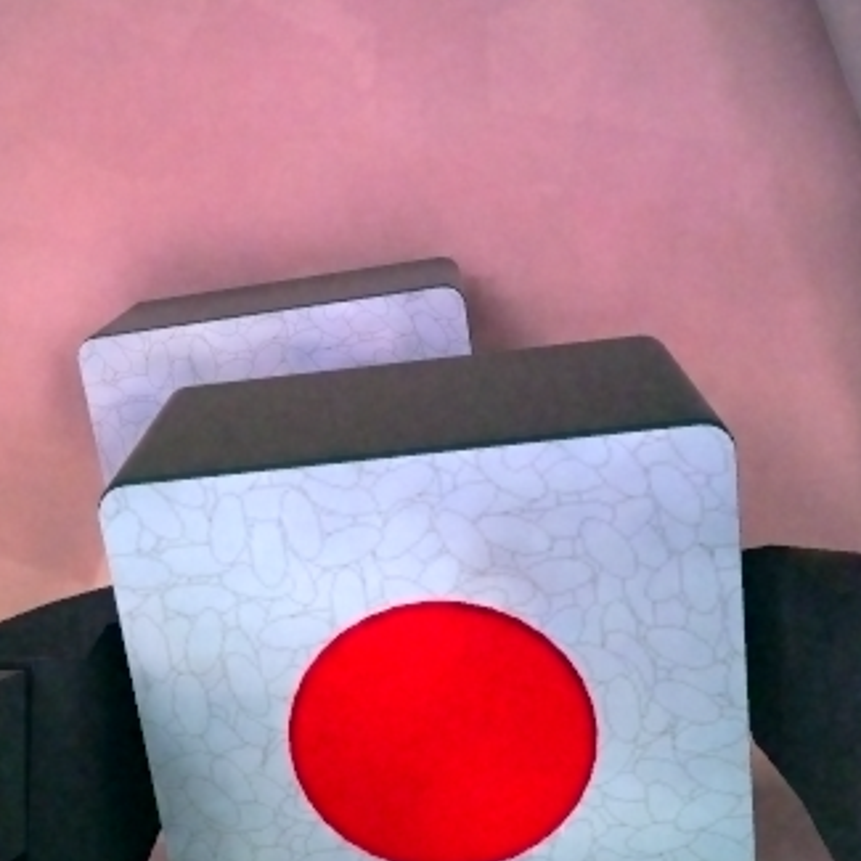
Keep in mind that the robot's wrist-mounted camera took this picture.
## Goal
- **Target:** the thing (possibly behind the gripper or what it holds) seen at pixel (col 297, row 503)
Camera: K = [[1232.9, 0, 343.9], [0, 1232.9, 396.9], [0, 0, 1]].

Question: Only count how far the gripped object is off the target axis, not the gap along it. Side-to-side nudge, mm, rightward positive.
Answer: -12.8 mm
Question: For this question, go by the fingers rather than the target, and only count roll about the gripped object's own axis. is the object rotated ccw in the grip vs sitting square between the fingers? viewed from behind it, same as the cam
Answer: yes
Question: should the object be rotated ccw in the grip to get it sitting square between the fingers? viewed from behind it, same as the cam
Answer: no
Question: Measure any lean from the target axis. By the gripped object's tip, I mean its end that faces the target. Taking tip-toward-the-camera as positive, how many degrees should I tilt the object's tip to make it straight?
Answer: -2.8 degrees
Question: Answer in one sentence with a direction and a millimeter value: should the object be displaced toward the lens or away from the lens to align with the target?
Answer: It should be displaced 2.5 mm away from the lens.
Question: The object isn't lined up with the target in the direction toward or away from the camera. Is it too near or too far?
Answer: Too near
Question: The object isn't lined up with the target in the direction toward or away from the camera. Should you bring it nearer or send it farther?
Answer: Farther
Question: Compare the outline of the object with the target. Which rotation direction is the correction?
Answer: Counterclockwise
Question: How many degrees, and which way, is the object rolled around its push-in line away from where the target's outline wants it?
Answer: 1.6° clockwise.
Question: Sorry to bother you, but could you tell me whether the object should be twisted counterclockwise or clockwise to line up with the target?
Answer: Counterclockwise
